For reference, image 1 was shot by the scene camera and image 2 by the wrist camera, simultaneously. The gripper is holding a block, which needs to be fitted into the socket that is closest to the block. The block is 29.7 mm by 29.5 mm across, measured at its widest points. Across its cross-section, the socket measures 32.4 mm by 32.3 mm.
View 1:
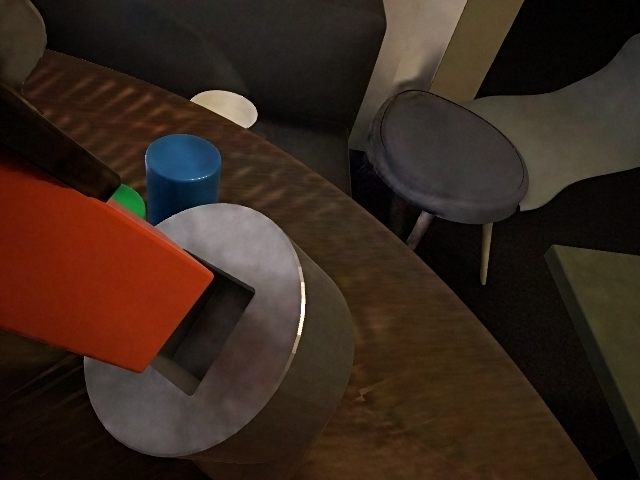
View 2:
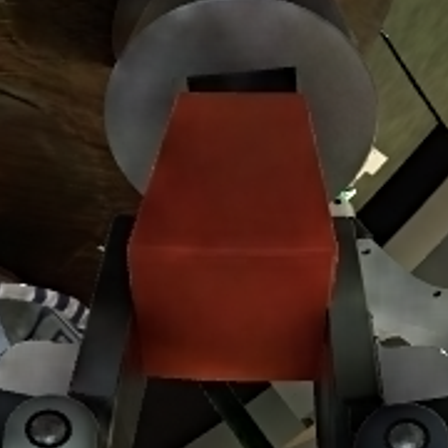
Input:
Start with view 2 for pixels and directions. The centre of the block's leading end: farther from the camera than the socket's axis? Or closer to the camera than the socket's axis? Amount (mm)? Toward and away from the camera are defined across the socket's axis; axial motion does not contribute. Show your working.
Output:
View 2: leading end at [240, 148], socket at [240, 128]
View 1: leading end at [151, 297], socket at [185, 316]
Let g be the gap along the axis, d the offset away from view 2's camera, and s the offset to the right in view 2
s ≈ 0.1 mm
In view 2 it looks 4.8 mm out along the axis: 0.51 g + 0.86 d = 4.8
In view 1 it looks 10.1 mm out along the axis: 0.65 g - 0.74 d - 0.18 s = 10.1
Solving: g = 13.1 mm, d = -2.2 mm
Answer: closer, 2.2 mm

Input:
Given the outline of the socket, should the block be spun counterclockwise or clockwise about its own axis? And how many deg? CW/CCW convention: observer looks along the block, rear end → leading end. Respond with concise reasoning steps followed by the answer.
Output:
Across its leading end, its midline runs from [178, 146] to [302, 148]
Matched to the socket, that would run from [179, 152] to [302, 142]
So it's rolled about 6° clockwise
Answer: counterclockwise, 6°

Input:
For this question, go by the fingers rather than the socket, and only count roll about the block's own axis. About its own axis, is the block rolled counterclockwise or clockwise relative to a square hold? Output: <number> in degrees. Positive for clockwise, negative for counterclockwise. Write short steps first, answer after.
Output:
Across its leading end, its midline runs from [178, 146] to [302, 148]
Square in the fingers, that would run from [178, 146] to [302, 148]
So it's rolled about 0°
Answer: 0

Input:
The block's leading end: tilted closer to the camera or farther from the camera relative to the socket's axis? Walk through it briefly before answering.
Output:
Leading end at [240, 148]
50 mm back along its center line: [232, 285]
If it were straight, that would be at [234, 303]
The difference has a component of 16.6 px closer to the camera
At about 3.96 px/mm, that's 16.6 / 3.96 = 4.2 mm
Its rear end leans asin(4.2 / 50) = 5° that way, so its leading end points farther from the camera
Answer: farther
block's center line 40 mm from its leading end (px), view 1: [11, 225]
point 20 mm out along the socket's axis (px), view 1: [137, 293]
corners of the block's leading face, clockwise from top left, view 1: [159, 229], [218, 276], [142, 376], [91, 315]
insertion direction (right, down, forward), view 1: [0.37, 0.41, 0.83]
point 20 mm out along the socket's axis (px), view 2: [239, 171]
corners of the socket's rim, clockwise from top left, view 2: [170, 77], [299, 66], [306, 172], [187, 181]
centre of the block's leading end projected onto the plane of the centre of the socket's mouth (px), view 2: [241, 120]
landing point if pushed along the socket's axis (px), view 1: [181, 312]
